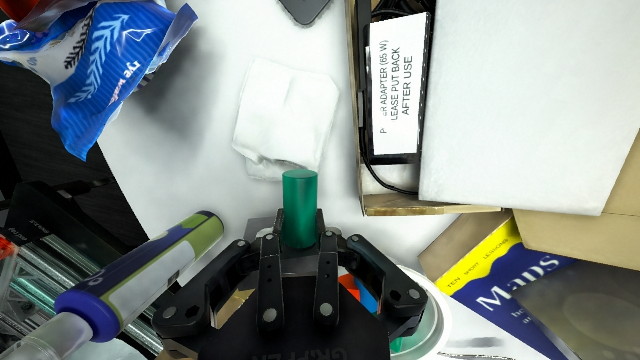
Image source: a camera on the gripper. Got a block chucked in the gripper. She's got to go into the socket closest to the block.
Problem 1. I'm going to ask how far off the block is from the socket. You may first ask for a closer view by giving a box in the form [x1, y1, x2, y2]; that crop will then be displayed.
[250, 140, 380, 270]
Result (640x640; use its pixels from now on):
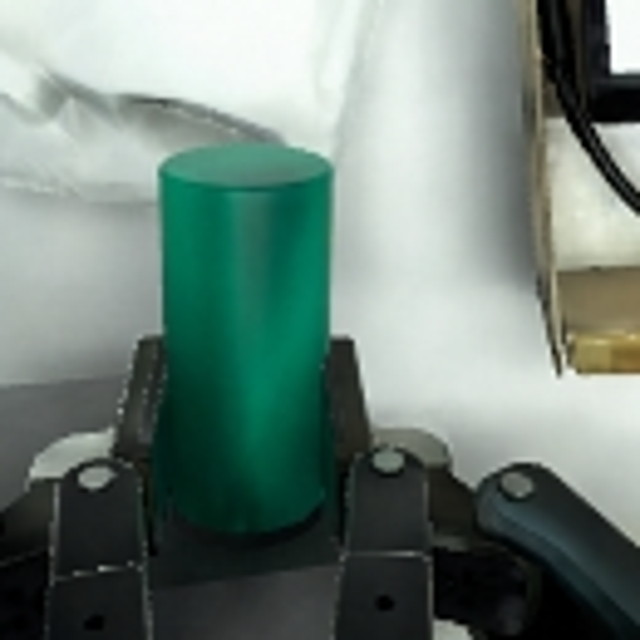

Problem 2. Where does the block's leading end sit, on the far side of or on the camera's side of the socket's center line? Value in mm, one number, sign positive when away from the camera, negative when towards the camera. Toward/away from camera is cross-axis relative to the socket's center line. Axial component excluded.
0

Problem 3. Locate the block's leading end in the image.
(248, 486)

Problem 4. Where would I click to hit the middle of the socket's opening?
(248, 497)

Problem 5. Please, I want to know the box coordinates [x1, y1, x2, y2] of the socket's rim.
[165, 452, 328, 549]

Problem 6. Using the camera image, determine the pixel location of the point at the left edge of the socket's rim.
(165, 500)

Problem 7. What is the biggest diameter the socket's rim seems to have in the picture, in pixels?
163 px

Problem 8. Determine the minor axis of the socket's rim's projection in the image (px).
97 px

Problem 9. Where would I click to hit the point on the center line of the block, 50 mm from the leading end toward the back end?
(247, 249)

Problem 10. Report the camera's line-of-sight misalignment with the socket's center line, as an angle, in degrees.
55°

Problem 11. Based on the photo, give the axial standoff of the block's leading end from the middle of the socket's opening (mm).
2 mm

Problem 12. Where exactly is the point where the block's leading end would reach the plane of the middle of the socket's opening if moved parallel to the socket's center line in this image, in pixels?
(248, 496)

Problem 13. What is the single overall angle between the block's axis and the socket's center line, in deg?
0°
